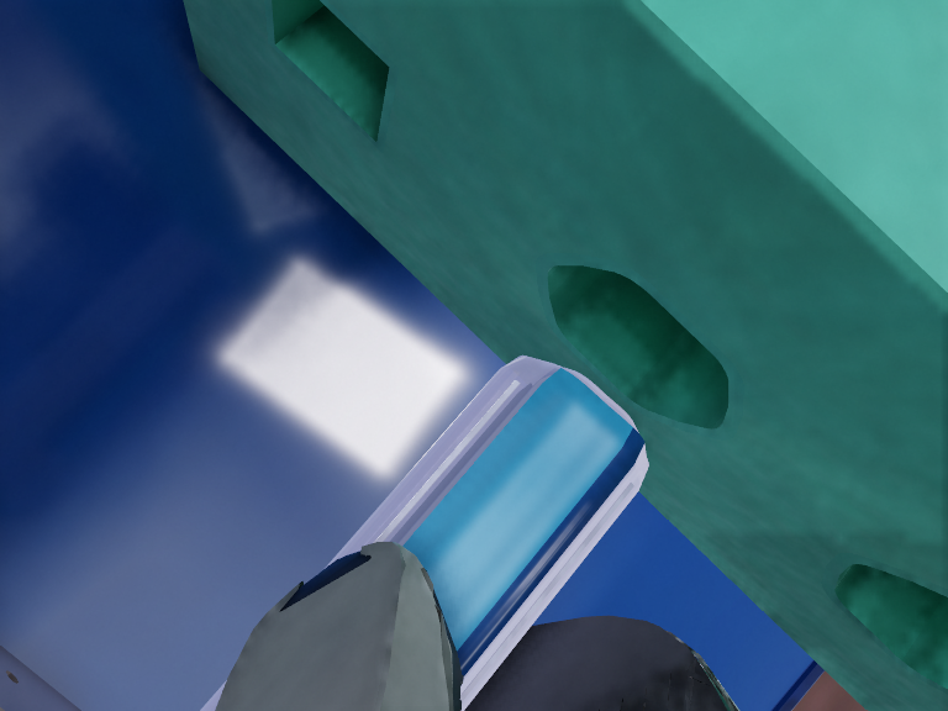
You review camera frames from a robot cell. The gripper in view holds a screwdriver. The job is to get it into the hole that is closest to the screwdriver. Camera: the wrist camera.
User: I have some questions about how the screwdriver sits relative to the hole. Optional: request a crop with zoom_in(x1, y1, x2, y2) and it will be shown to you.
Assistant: zoom_in(350, 120, 830, 600)
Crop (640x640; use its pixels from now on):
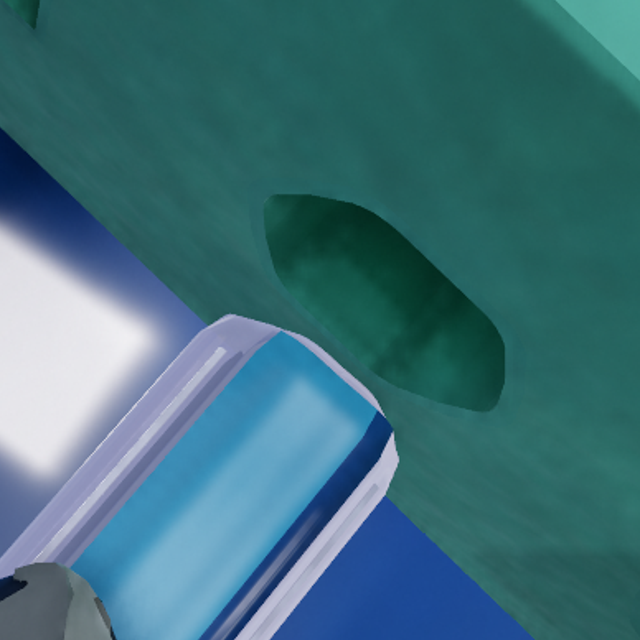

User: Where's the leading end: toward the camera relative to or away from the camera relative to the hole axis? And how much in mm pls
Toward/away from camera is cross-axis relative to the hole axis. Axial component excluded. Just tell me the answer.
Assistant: Away, 4.2 mm

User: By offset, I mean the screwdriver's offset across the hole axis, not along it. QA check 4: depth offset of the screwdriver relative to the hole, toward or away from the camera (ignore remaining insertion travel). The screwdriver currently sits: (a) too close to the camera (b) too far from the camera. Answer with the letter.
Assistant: b

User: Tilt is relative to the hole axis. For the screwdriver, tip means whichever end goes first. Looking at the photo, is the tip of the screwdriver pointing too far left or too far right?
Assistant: It's pointing too far left.

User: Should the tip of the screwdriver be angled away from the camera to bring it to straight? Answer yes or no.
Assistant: yes

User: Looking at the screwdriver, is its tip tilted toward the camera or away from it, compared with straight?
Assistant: toward

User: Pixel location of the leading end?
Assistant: (323, 373)

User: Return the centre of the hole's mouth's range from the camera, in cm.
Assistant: 10.8 cm

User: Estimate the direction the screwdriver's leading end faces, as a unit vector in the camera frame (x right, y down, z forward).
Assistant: [0.65, -0.73, 0.22]

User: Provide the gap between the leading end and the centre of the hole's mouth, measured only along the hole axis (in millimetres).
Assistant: 7.2 mm

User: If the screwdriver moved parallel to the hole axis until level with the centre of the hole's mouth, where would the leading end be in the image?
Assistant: (370, 321)

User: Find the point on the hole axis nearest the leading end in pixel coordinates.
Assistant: (329, 358)

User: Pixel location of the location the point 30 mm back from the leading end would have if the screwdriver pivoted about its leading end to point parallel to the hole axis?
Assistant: (108, 614)

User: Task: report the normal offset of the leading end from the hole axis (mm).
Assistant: 4.3 mm
